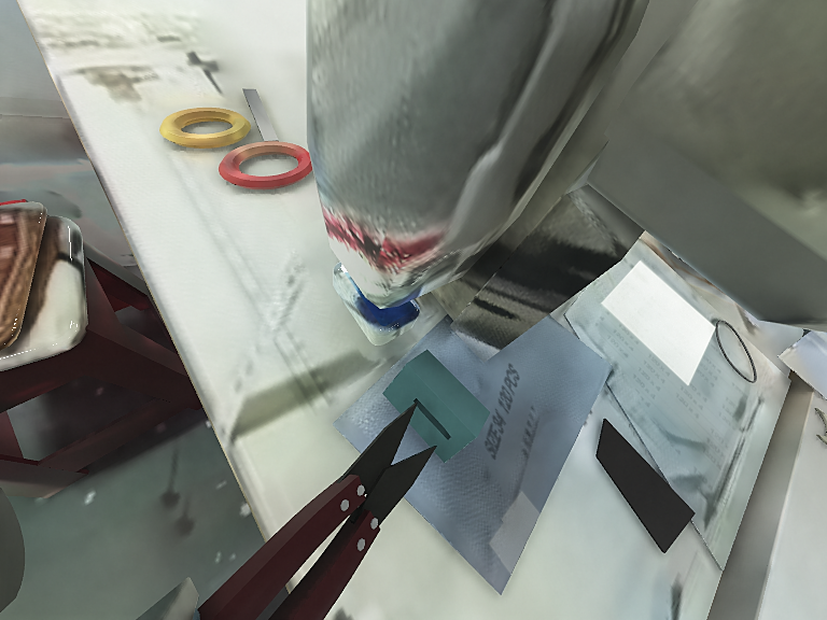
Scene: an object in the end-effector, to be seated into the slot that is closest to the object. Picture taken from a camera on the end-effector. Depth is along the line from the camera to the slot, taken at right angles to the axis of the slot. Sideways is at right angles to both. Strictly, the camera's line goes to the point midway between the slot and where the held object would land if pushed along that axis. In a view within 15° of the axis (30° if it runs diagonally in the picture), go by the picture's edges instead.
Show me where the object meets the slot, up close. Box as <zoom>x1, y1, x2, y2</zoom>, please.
<zoom>260, 300, 580, 620</zoom>
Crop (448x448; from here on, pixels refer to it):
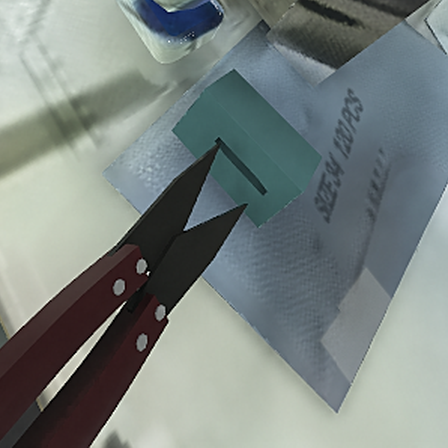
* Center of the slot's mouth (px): (240, 166)
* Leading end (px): (232, 173)
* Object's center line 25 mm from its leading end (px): (187, 226)
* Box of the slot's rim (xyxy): [214, 137, 268, 195]
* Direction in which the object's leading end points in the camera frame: [0.54, -0.27, 0.80]
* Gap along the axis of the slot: 12.9 mm
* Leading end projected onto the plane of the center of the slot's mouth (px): (249, 154)
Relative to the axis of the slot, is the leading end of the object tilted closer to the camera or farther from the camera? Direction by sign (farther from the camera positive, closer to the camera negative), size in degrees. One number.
-5
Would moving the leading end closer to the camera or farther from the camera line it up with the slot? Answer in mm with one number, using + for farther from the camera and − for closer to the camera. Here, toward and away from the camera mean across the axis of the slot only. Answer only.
6.9
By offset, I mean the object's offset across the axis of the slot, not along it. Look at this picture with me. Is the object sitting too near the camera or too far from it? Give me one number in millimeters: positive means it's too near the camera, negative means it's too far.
+6.9 mm
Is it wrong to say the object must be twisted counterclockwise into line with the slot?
No
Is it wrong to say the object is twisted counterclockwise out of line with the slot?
Yes
